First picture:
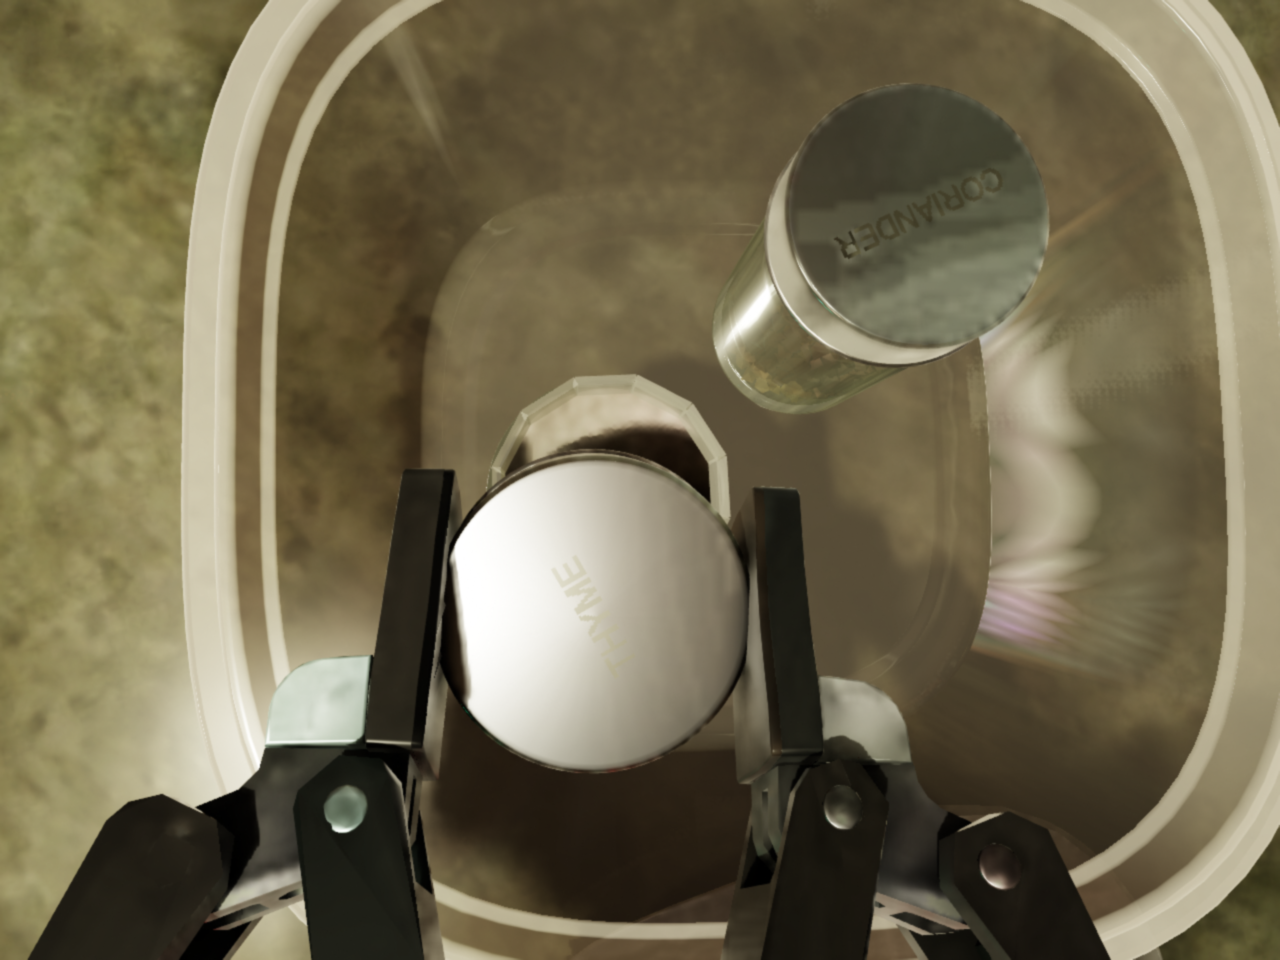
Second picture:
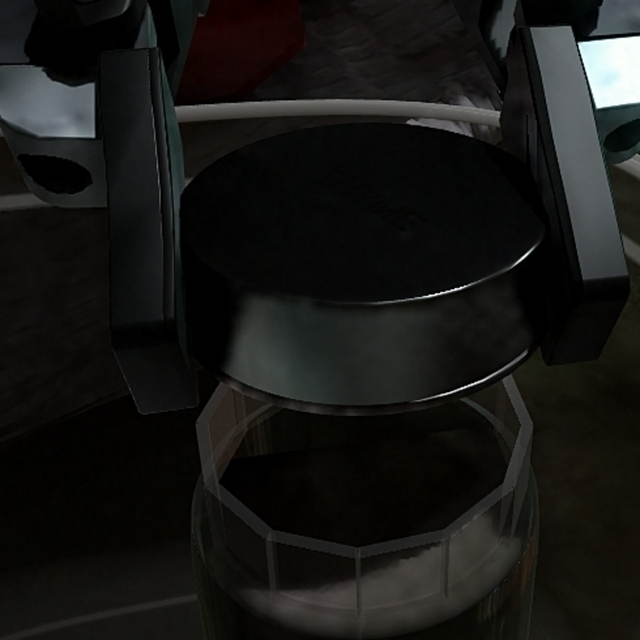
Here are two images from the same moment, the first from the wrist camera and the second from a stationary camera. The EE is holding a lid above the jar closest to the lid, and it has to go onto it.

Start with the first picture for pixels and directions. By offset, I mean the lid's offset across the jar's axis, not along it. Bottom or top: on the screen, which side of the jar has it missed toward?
bottom
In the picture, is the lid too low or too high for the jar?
It's too low in the picture.
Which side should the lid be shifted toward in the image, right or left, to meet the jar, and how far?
Right, 3 mm
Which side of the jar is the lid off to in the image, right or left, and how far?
Left, 3 mm
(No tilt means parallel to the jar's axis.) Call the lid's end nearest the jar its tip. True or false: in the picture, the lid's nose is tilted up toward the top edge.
True
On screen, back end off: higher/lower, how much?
Lower, 7°
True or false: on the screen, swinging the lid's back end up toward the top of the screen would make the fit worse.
False
